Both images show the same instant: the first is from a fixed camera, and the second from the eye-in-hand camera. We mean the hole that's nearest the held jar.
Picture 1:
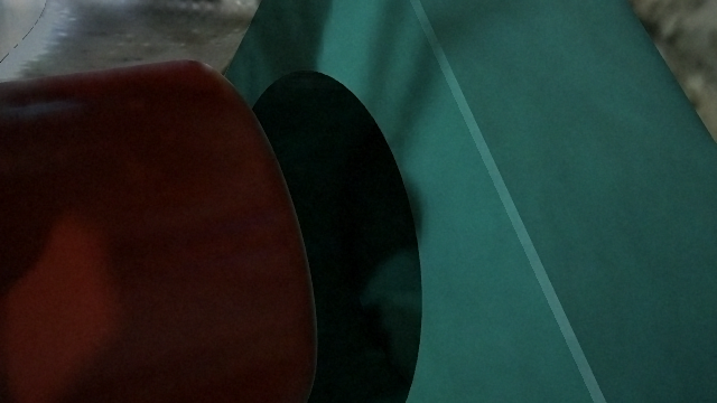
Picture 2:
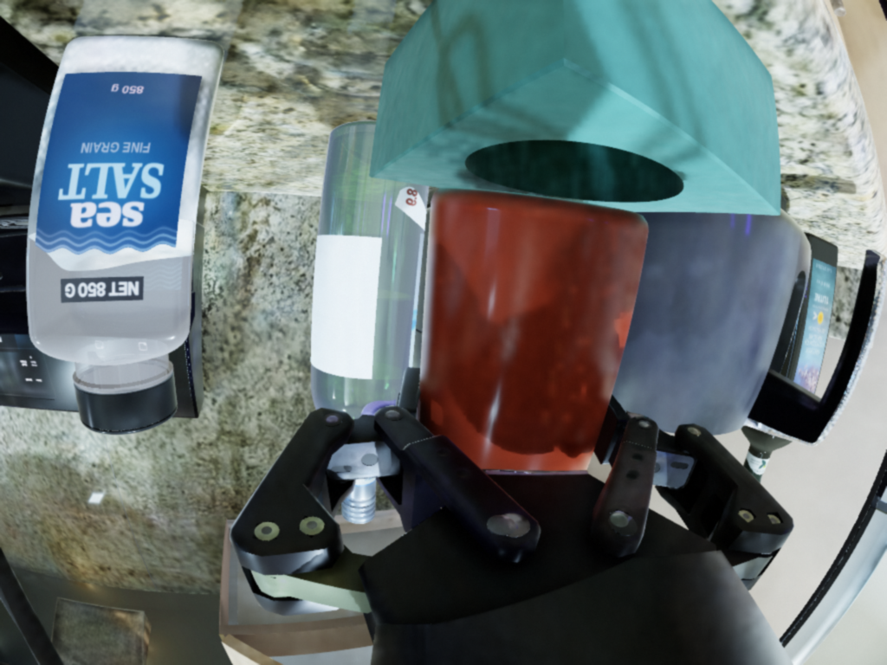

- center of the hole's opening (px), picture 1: [300, 263]
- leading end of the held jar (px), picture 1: [240, 242]
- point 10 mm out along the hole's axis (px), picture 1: [252, 269]
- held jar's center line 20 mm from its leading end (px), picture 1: [137, 270]
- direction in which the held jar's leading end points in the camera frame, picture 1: [0.86, -0.23, 0.46]
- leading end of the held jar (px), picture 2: [541, 196]
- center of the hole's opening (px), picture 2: [574, 177]
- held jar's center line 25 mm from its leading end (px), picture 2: [532, 269]
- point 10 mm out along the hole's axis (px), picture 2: [572, 206]
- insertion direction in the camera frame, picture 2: [0.10, -0.98, -0.18]
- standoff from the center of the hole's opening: 8.0 mm
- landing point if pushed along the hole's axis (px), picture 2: [543, 173]
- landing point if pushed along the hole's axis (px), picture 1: [277, 238]
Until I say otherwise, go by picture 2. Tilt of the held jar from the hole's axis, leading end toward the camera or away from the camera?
toward
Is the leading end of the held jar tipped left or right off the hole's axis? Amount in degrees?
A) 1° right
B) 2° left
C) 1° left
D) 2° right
D
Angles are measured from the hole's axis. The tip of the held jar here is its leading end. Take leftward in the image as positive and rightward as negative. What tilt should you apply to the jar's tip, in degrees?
2°
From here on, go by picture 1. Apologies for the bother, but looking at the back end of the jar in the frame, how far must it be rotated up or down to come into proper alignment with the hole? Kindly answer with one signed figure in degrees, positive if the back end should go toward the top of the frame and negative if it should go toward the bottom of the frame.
+9°
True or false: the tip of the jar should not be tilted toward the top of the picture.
True
